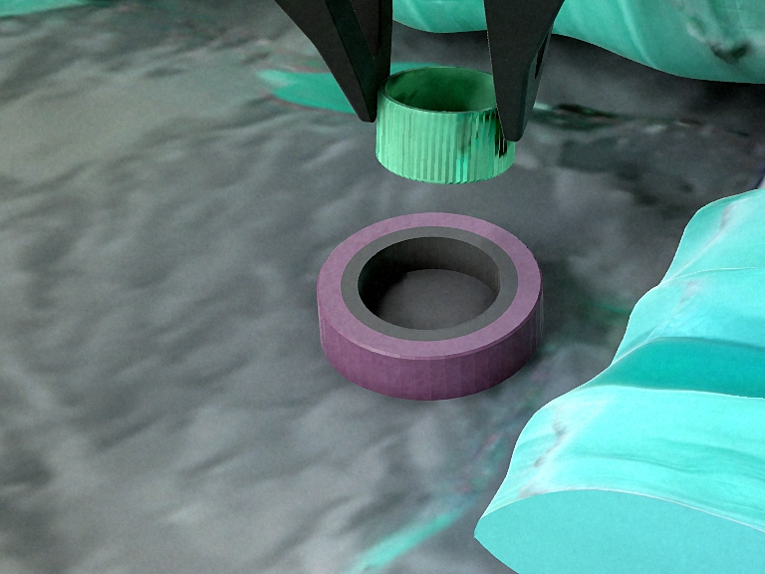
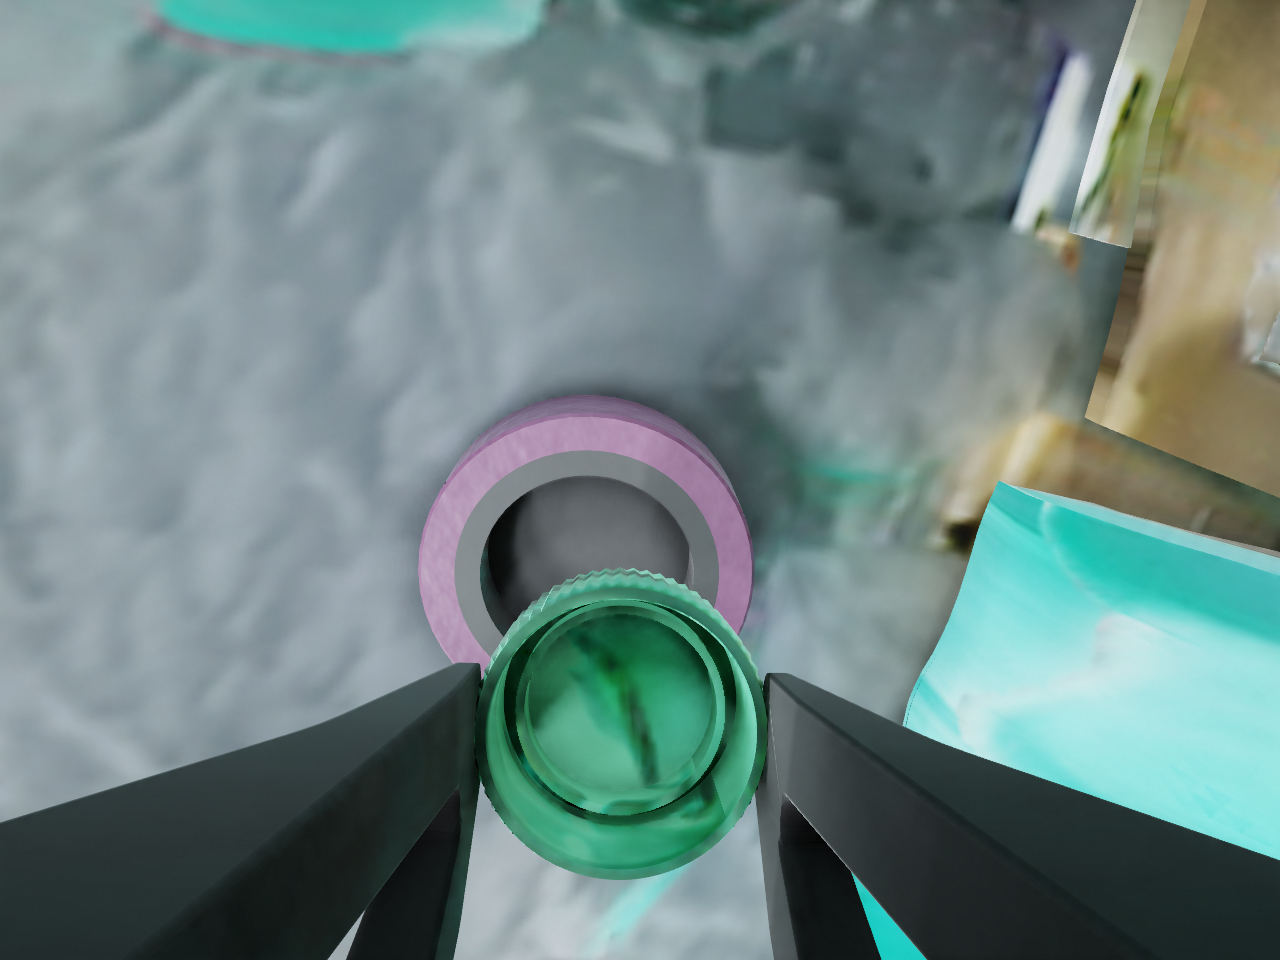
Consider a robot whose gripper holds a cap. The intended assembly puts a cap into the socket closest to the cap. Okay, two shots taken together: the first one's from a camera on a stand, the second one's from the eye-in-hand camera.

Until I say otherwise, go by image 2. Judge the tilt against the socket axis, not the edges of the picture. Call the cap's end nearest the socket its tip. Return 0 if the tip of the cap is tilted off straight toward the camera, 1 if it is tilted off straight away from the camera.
1
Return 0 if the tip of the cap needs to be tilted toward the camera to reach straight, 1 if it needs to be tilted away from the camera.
0
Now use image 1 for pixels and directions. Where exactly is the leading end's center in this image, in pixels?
x=445, y=159
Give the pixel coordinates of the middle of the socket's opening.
x=429, y=282
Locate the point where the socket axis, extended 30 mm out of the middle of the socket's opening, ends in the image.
x=424, y=182
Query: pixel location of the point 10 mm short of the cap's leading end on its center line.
x=446, y=118
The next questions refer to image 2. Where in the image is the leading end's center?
x=620, y=696
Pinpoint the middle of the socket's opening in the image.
x=587, y=578
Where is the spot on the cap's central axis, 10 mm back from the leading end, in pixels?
x=621, y=717
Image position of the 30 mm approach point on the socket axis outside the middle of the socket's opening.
x=580, y=667
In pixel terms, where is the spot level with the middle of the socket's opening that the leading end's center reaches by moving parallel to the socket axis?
x=618, y=577
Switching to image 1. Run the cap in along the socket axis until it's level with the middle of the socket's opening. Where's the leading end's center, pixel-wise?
x=450, y=284
